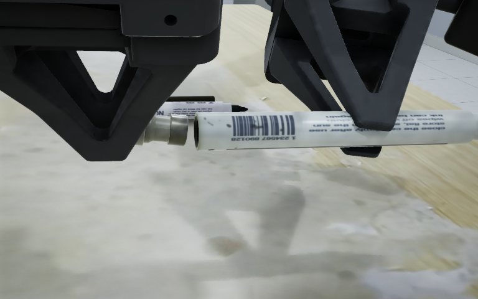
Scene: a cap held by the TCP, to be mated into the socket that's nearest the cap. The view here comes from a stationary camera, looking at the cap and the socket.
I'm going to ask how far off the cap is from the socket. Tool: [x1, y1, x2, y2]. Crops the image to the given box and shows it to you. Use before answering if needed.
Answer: [120, 80, 220, 180]
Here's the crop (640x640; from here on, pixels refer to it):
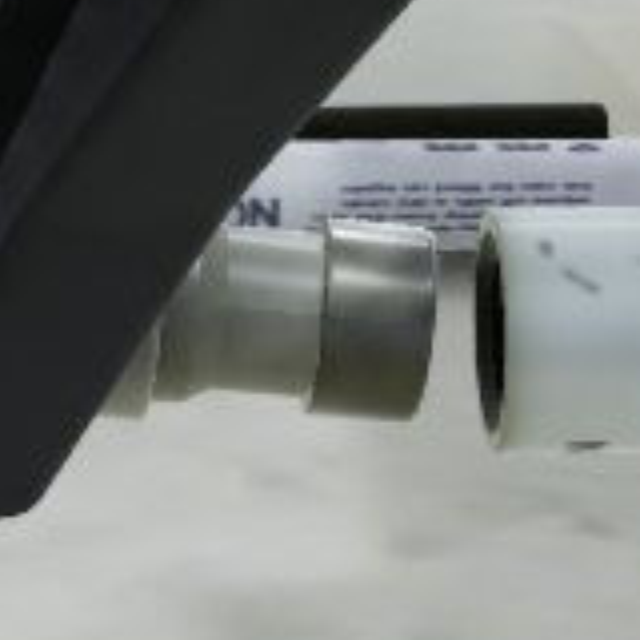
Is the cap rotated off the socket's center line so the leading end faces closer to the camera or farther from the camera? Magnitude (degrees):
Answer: 1° farther
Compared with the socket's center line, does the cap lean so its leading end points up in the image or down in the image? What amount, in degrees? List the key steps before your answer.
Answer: Leading end at (421, 327)
10 mm back along its center line: (249, 310)
If it were straight, that would be at (248, 330)
The difference has a component of 20.0 px up in the image
At about 17.29 px/mm, that's 20.0 / 17.29 = 1.2 mm
Its back end leans asin(1.2 / 10) = 7° that way, so its leading end points down in the image
Answer: 7° down
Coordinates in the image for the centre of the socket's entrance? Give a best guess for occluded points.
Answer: (489, 332)
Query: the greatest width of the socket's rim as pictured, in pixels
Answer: 204
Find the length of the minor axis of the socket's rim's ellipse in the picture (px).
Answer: 28
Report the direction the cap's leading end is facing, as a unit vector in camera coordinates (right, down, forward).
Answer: [0.97, 0.09, 0.24]
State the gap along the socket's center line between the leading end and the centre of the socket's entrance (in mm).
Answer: 4.0
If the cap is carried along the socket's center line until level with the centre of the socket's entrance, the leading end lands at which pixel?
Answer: (490, 326)
